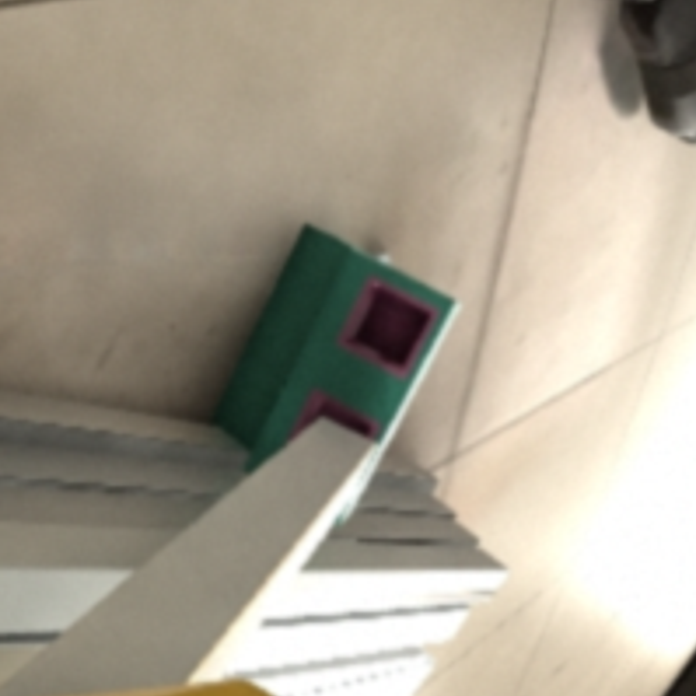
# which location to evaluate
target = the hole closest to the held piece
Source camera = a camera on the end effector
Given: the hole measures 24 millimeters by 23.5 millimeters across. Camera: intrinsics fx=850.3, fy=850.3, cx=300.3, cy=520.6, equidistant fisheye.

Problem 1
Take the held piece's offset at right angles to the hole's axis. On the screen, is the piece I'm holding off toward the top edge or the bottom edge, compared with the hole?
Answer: bottom

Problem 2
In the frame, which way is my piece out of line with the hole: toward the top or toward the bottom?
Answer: bottom

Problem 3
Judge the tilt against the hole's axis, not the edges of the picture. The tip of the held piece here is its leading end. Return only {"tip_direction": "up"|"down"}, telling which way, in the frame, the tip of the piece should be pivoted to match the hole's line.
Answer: {"tip_direction": "down"}

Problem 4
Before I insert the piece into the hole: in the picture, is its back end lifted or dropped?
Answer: Dropped

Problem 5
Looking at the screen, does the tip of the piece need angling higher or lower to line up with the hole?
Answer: Lower

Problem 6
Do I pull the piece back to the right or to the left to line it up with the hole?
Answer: left

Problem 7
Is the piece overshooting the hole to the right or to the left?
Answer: right

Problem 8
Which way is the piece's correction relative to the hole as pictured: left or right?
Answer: Left
